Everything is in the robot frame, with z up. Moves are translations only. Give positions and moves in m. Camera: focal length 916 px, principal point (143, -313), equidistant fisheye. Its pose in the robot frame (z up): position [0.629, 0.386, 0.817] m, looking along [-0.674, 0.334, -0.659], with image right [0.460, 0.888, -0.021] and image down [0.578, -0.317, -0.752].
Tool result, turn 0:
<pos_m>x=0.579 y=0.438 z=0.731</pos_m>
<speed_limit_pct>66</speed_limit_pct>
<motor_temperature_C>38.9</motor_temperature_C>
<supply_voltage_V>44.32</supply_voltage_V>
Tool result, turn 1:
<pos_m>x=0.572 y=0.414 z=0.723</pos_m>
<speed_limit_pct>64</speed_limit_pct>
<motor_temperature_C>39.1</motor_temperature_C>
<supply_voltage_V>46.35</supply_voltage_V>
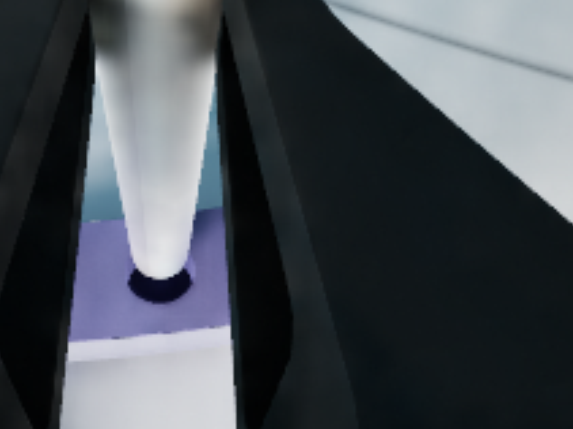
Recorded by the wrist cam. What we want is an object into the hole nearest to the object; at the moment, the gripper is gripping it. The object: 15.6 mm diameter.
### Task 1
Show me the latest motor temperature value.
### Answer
39.1 C
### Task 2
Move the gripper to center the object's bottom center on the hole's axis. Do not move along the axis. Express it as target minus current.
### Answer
x=0.005 y=-0.003 z=0.000
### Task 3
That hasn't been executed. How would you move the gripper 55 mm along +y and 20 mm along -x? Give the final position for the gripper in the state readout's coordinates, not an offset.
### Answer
x=0.552 y=0.469 z=0.723
